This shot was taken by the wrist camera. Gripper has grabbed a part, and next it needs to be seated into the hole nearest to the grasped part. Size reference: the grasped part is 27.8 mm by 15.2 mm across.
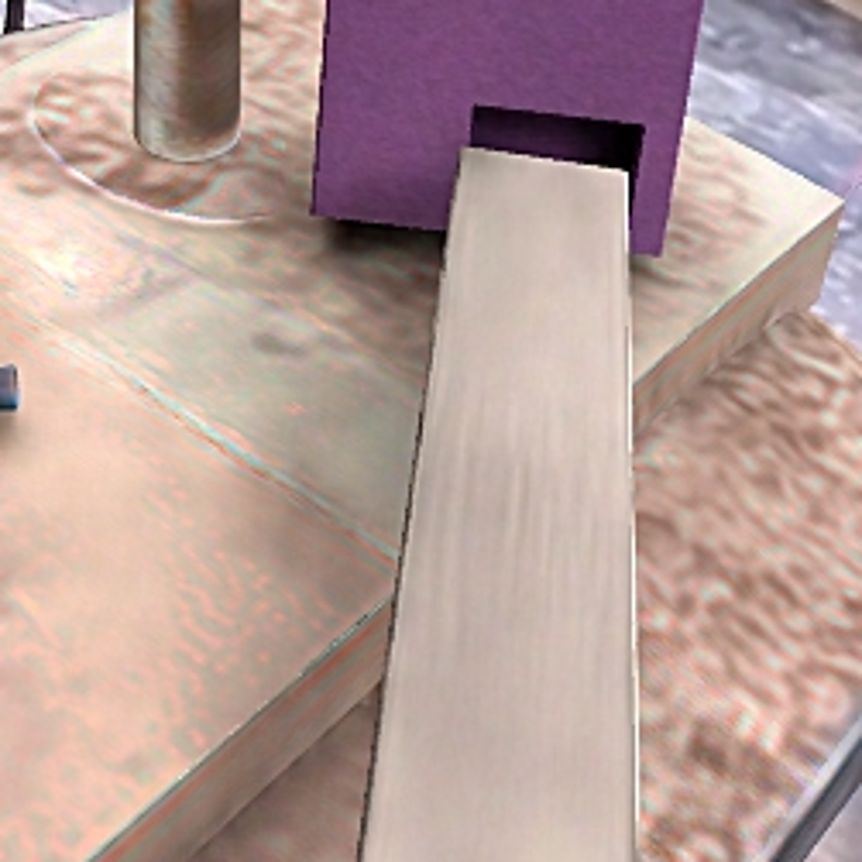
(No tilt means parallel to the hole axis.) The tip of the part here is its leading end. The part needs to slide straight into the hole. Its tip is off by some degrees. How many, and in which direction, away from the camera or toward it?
5.8 degrees, toward the camera.
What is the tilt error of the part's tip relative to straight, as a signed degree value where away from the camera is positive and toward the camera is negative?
-5.8°
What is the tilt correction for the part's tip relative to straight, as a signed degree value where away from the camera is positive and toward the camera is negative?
+5.8°
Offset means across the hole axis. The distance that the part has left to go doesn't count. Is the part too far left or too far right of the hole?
left
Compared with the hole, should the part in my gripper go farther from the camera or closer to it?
It should go farther from the camera.
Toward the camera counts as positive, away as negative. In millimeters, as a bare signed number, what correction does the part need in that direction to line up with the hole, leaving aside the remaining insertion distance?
-2.9
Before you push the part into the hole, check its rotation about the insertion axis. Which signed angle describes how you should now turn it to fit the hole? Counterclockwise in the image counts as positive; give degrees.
+2.2°
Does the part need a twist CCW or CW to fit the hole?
It needs a 2.2° twist CCW.
